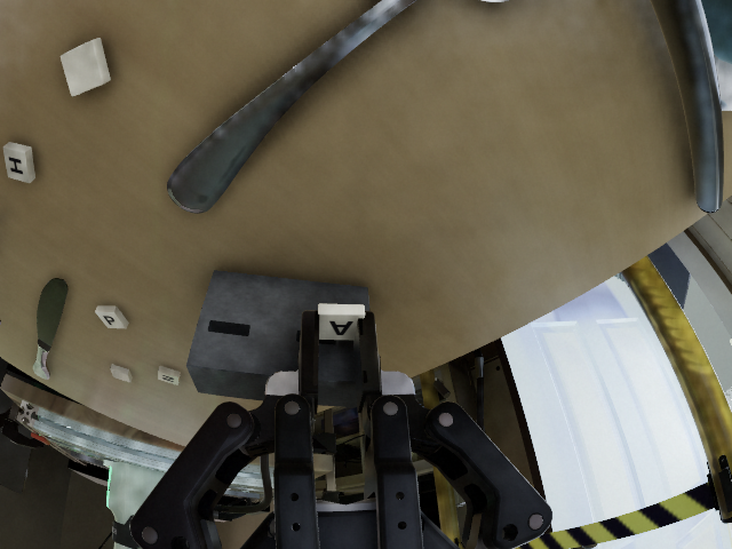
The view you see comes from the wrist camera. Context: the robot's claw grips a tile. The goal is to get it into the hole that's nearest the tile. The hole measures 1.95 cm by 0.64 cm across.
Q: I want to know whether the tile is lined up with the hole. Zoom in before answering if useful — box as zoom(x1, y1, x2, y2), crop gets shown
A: zoom(270, 270, 400, 400)
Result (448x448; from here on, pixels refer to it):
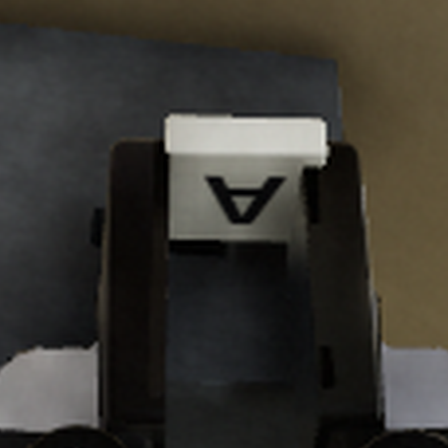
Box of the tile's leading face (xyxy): [164, 204, 312, 244]
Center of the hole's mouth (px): (164, 232)
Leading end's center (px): (238, 224)
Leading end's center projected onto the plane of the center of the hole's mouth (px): (229, 253)
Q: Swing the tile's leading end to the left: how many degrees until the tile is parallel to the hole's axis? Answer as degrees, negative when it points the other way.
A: 6
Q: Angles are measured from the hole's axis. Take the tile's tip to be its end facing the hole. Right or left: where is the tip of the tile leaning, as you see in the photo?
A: right
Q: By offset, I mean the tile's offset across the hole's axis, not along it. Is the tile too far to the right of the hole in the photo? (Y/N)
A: Y
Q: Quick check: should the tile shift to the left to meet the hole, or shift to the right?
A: It should shift to the left.
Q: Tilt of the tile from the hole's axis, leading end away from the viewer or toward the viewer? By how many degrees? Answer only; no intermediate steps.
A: 1° away
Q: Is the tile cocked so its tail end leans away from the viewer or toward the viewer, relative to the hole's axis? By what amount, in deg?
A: 1° toward
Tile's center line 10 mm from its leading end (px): (242, 178)
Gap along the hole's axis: 7.1 mm
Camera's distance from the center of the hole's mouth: 15.6 cm
